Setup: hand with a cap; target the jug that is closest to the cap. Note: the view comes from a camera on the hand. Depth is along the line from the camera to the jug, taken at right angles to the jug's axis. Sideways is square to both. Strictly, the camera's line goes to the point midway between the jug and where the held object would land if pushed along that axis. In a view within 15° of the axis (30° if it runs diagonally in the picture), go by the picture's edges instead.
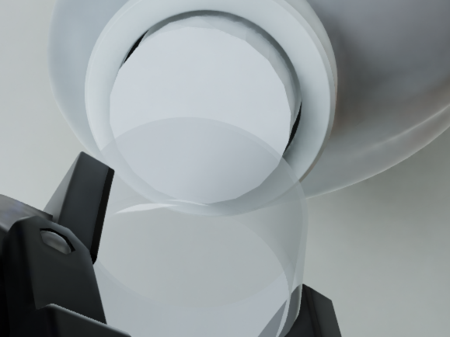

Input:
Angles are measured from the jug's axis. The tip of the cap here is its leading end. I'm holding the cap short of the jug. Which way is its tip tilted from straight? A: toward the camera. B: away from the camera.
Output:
A
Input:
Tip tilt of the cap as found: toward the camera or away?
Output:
As found, the tip is tilted 7.2° toward the camera.
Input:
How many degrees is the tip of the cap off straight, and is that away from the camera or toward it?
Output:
7.2°, toward the camera
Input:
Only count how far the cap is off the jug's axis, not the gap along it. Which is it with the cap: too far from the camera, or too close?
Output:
Too far from the camera, 9.0 mm.
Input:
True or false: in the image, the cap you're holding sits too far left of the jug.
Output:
False
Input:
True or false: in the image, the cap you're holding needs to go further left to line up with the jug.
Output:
True
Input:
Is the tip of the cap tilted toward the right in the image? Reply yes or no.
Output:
no
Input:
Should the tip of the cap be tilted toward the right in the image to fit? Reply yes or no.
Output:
yes
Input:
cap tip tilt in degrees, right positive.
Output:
-7.9
